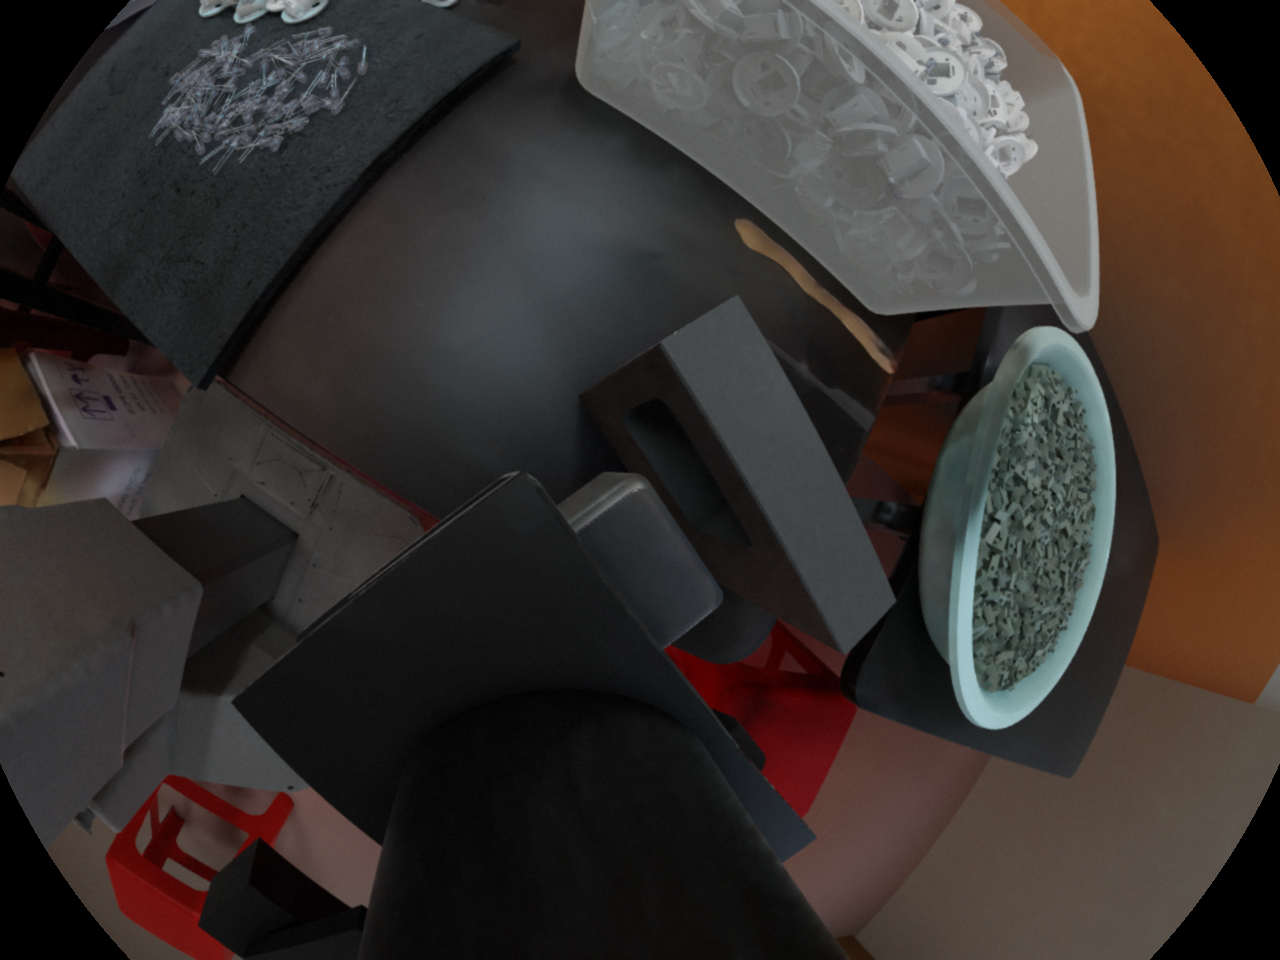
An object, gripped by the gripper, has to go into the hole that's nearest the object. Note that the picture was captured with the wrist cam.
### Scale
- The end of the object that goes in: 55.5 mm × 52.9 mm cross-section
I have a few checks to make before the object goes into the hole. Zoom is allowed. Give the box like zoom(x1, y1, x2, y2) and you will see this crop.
zoom(490, 360, 820, 690)
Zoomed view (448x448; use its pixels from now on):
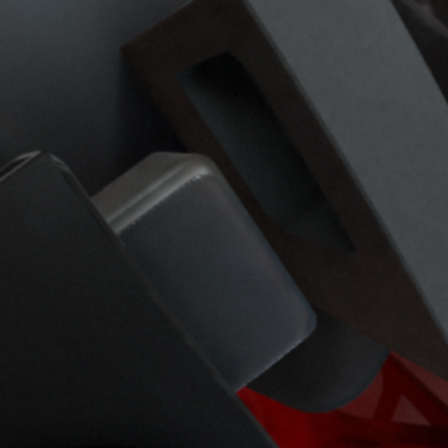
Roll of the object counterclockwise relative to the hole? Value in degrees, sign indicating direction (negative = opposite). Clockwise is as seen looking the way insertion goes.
0.6
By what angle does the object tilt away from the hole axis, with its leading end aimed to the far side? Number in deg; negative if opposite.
0.3
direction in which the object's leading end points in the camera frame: [0.78, -0.59, 0.21]
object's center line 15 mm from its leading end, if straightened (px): [192, 264]
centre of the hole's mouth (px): [259, 156]
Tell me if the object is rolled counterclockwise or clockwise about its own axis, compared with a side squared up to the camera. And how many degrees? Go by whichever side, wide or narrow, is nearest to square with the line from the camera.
18.9° clockwise
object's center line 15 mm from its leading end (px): [192, 265]
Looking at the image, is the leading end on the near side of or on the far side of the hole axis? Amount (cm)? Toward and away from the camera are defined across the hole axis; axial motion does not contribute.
1.1 cm to the far side
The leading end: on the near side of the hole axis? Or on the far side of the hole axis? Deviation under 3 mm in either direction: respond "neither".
far side
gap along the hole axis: 1.4 cm
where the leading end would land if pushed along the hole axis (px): [277, 198]
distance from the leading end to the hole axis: 1.6 cm
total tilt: 0.4°
